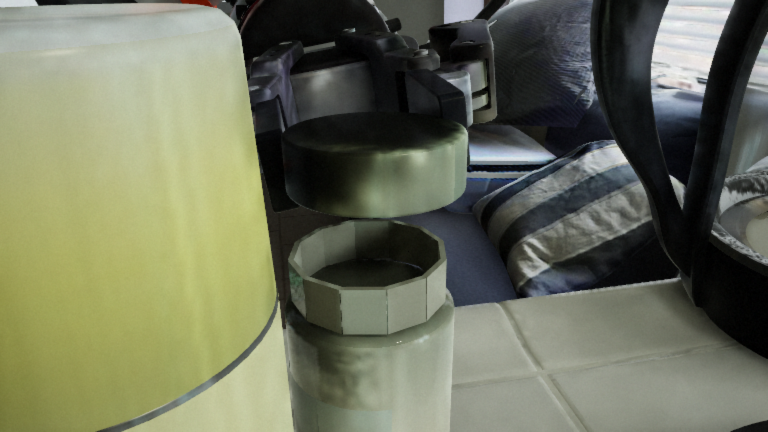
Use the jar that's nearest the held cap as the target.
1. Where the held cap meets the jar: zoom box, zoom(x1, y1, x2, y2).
zoom(140, 0, 480, 340)
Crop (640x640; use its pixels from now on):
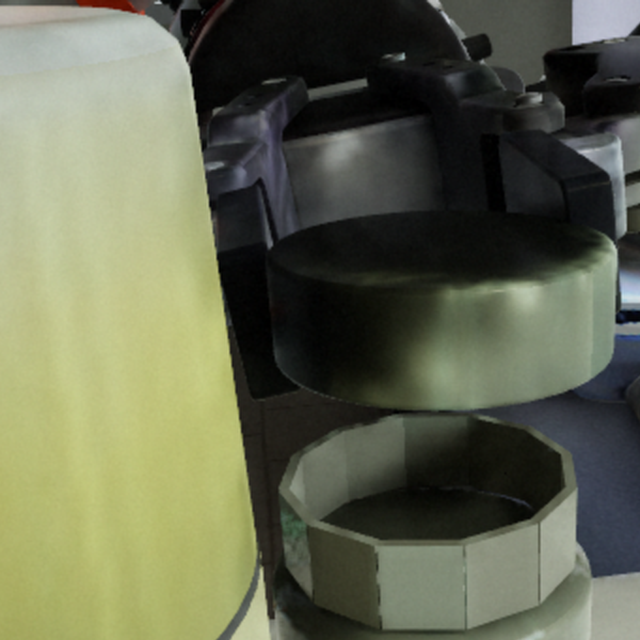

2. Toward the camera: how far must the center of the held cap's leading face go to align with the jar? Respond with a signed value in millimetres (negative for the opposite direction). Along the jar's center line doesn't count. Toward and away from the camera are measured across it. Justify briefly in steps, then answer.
Lower end at [444, 350], jar at [427, 471]
Gap along the axis ≈ 13.3 mm
Pushed straight on, it lands at [446, 441]
Its miss has a component of 29.0 px away from the camera
Scale that way ≈ 3.29 px/mm
Offset = 29.0 / 3.29 = 8.8 mm
Answer: 8.8

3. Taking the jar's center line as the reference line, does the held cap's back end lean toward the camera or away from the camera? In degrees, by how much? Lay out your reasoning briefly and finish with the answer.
If it were straight, the held cap would be seen about 70° from end-on
It's seen about 71° from end-on
Its back end leans 71 - 70 = 1° away from the camera, so its lower end points toward the camera
Answer: 1° away

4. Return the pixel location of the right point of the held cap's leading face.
[611, 345]

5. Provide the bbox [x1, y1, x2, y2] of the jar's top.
[280, 412, 577, 546]

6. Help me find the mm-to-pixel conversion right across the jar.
7.7

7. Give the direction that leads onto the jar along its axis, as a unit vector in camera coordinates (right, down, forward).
[0.02, 0.92, 0.40]

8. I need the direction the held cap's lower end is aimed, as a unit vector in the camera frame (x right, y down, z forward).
[0.02, 0.93, 0.38]
